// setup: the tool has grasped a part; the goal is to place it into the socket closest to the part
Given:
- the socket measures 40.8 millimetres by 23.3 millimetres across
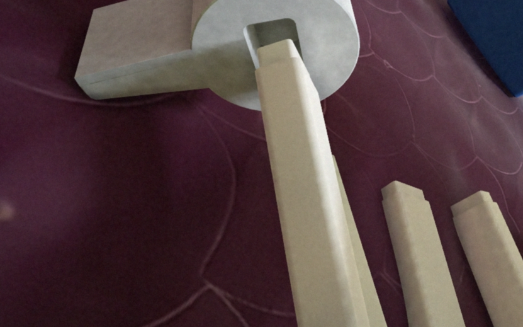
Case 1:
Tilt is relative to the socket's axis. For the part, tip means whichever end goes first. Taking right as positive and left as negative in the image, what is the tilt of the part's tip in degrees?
-5°
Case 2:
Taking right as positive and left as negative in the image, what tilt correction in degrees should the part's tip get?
5°
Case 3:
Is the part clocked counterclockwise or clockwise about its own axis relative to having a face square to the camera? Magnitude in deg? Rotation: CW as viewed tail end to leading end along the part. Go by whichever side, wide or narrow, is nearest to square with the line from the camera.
11 degrees counterclockwise
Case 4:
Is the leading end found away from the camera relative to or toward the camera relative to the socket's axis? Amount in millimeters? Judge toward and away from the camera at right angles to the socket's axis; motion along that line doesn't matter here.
0.1 mm toward
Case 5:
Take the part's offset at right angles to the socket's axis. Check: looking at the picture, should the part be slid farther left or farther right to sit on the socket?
Farther left
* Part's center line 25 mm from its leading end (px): (294, 111)
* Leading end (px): (284, 63)
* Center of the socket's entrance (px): (277, 57)
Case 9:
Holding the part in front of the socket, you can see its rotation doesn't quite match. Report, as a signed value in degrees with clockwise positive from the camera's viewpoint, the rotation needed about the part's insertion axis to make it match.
+9 degrees
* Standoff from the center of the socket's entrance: 5.0 mm
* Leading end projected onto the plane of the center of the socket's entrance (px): (284, 56)
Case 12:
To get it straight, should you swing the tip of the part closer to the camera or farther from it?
farther
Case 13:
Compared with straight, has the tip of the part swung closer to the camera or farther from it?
closer
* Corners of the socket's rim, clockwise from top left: (241, 25), (294, 16), (307, 83), (263, 90)
